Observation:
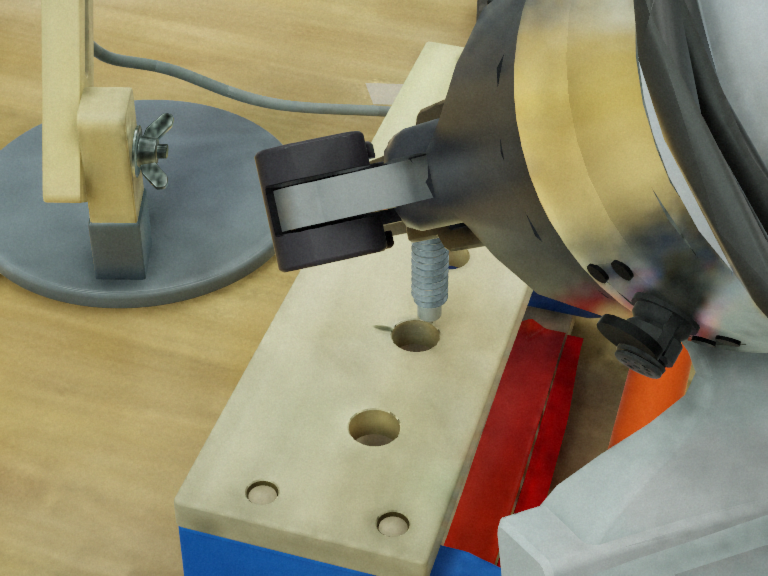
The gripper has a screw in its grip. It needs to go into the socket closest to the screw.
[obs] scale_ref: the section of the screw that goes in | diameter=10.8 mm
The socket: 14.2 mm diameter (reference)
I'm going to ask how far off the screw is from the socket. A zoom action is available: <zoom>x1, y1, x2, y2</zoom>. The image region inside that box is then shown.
<zoom>320, 200, 520, 400</zoom>
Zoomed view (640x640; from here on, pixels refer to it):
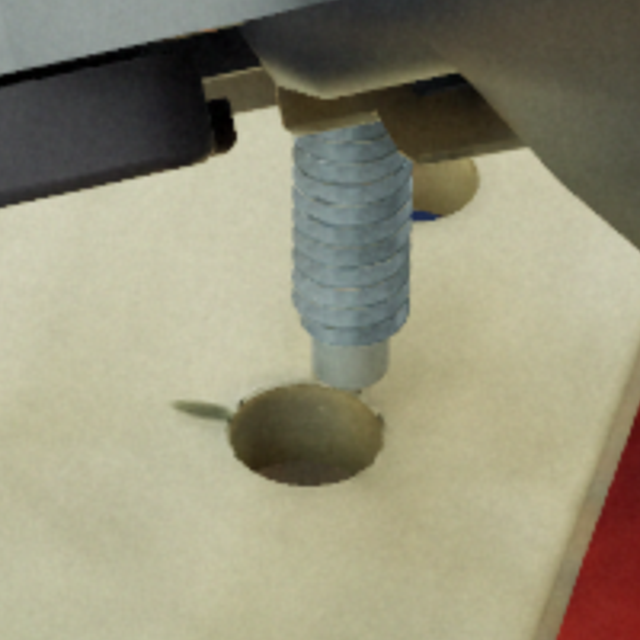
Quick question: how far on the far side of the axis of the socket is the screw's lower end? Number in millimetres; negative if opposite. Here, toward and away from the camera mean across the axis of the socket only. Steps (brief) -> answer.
Bottom at [350, 367], socket at [305, 432]
Gap along the axis ≈ 2.9 mm
Pushed straight in, it lands at [349, 391]
Its miss has a component of 43.2 px away from the camera
Scale that way ≈ 7.07 px/mm
Offset = 43.2 / 7.07 = 6.1 mm
So: +6.1
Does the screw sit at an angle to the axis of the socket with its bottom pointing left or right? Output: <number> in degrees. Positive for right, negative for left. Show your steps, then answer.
Bottom at [350, 367]
20 mm back along its center line: [352, 202]
If it were straight, that would be at [356, 202]
The difference has a component of 4.6 px left
At about 10.95 px/mm, that's 4.6 / 10.95 = 0.4 mm
Its rear end leans asin(0.4 / 20) = 1° that way, so its bottom points right
So: +1
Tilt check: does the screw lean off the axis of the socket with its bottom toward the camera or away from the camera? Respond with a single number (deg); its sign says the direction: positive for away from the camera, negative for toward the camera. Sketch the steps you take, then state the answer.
If it were straight, the screw would be seen about 49° from end-on
It's seen about 49° from end-on
Its rear end leans 49 - 49 = 0°
So: 0
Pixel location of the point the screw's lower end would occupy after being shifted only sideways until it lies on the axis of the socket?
[306, 409]
